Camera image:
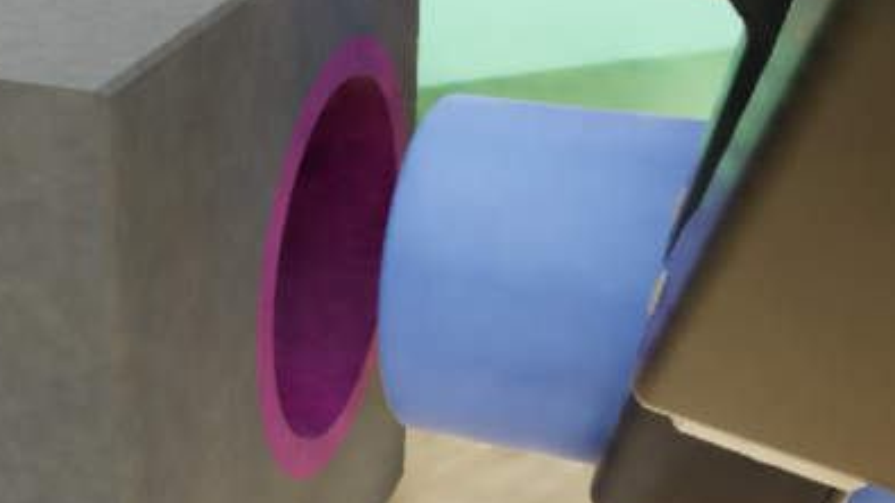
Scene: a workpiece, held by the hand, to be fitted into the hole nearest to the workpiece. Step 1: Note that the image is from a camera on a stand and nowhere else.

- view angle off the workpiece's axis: 74.1 degrees
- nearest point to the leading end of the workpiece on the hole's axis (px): (418,270)
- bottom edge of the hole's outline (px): (310,443)
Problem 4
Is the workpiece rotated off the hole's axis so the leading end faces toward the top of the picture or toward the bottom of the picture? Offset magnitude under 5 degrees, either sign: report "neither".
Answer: neither
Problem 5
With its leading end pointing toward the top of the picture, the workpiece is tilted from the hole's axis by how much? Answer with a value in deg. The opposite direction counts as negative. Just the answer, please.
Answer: -1.4
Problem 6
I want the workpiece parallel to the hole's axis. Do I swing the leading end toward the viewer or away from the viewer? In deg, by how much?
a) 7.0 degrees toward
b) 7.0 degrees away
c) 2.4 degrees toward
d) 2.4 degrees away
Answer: c
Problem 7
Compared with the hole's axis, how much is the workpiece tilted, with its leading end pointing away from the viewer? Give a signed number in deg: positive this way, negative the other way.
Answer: 2.4
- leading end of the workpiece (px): (429,261)
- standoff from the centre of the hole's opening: 9 mm
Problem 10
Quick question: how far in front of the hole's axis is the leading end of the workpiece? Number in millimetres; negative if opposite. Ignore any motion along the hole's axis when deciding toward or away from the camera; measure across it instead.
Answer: -5
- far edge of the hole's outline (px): (389,265)
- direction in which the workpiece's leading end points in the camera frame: [-0.91, -0.12, 0.41]
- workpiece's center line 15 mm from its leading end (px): (558,278)
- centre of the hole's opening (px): (340,257)
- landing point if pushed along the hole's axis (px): (353,248)
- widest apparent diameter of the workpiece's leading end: 337 px
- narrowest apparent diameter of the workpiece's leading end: 95 px
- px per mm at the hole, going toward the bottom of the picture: 8.7
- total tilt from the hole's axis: 2.8 degrees
